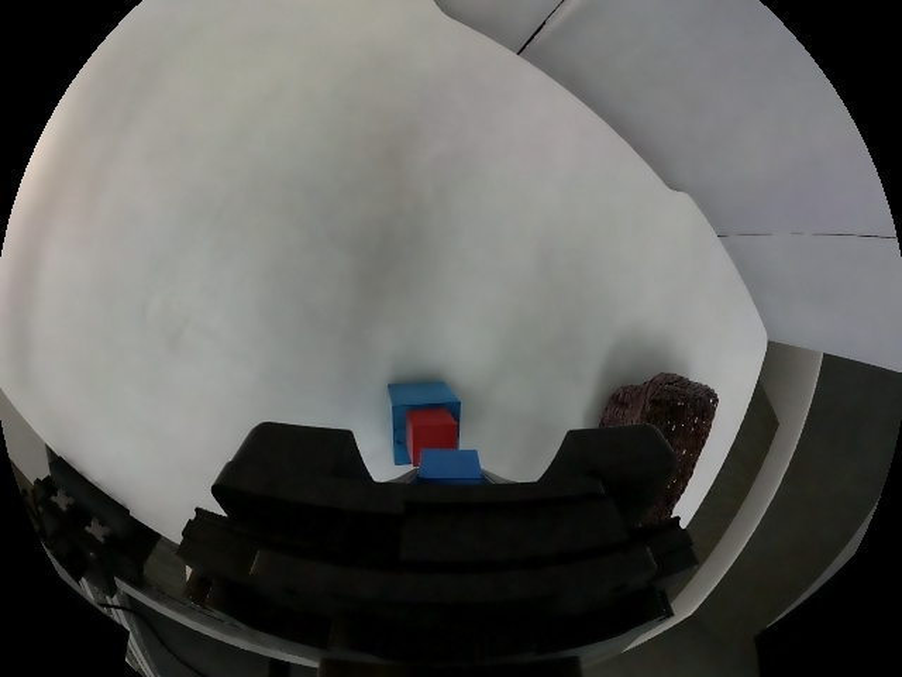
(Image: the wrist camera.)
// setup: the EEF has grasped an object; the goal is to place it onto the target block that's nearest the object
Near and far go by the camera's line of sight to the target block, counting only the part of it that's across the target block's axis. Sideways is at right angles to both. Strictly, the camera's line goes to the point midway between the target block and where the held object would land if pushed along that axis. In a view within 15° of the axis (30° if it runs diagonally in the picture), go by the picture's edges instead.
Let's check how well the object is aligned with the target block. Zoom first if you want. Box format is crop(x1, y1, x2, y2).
crop(370, 370, 520, 520)
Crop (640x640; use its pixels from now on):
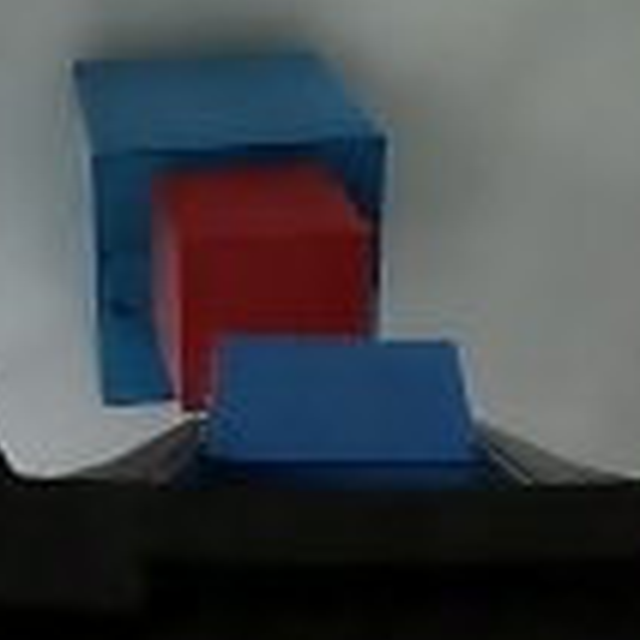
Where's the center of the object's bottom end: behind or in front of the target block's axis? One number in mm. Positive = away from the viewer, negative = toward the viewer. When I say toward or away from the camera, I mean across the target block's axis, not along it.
-2
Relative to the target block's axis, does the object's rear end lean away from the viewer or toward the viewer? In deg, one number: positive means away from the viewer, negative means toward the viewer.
-7.0
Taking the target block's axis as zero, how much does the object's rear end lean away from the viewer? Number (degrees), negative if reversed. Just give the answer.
-7.0
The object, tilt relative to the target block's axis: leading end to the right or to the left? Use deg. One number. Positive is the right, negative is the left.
12.8
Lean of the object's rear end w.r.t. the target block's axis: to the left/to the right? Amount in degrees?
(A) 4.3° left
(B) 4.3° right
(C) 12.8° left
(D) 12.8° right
C
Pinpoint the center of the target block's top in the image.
(275, 325)
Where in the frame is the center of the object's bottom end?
(332, 434)
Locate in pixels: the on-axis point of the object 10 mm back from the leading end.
(333, 476)
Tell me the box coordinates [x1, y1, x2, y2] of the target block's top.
[177, 228, 372, 417]
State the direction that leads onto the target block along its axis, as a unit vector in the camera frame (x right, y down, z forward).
[-0.26, -0.16, 0.95]
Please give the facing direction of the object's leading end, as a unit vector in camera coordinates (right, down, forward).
[-0.01, -0.13, 0.99]
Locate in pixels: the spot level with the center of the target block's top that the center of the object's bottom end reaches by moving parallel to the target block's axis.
(274, 314)
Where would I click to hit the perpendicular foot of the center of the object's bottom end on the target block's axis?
(334, 446)
